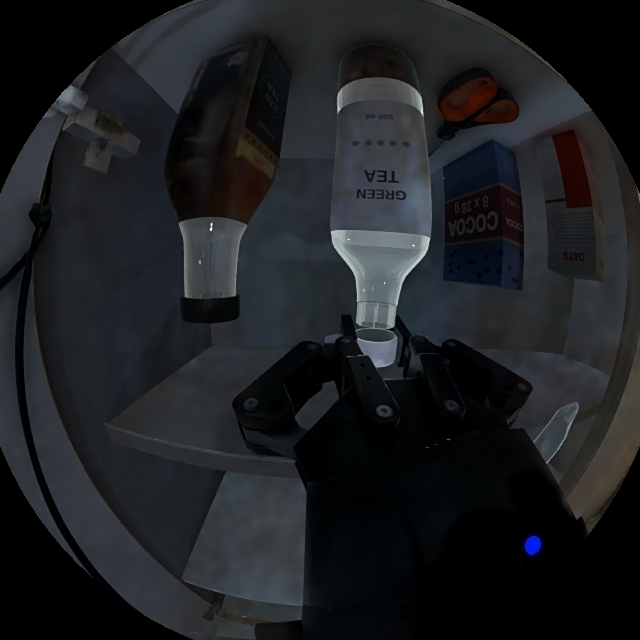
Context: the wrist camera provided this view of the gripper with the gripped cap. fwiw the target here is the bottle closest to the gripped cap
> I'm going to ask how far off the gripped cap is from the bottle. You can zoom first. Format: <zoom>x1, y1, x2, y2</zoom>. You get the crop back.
<zoom>340, 310, 440, 410</zoom>
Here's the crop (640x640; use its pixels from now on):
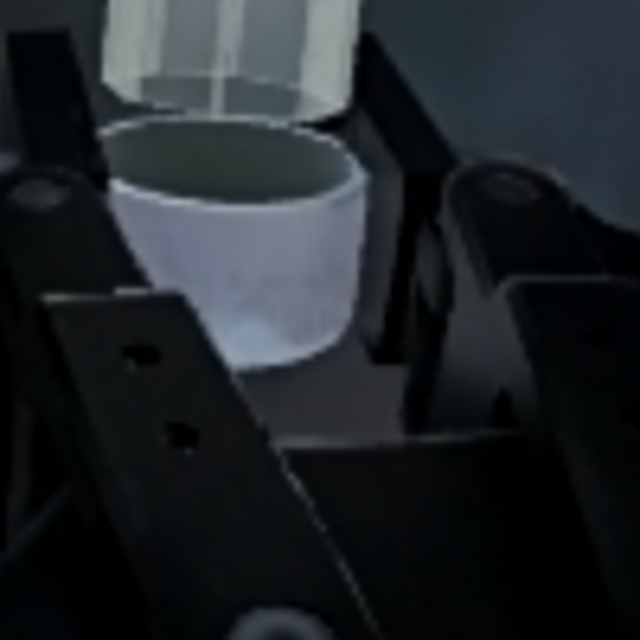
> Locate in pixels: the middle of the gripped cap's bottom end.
(221, 158)
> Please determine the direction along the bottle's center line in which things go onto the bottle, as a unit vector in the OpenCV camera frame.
[0.06, -0.98, -0.19]
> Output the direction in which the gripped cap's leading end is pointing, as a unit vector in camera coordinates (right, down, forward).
[0.00, -0.97, -0.26]
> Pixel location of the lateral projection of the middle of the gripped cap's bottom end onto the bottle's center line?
(216, 157)
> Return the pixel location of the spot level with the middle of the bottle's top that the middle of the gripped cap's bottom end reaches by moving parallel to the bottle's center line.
(229, 95)
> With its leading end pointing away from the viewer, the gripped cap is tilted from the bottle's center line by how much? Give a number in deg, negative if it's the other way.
-5
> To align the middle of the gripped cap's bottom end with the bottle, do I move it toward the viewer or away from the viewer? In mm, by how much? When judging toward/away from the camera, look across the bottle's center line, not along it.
Can't tell exactly from this view: somewhere between 10.0 mm toward and 5.0 mm away. I'd look again from closer, or from another side.
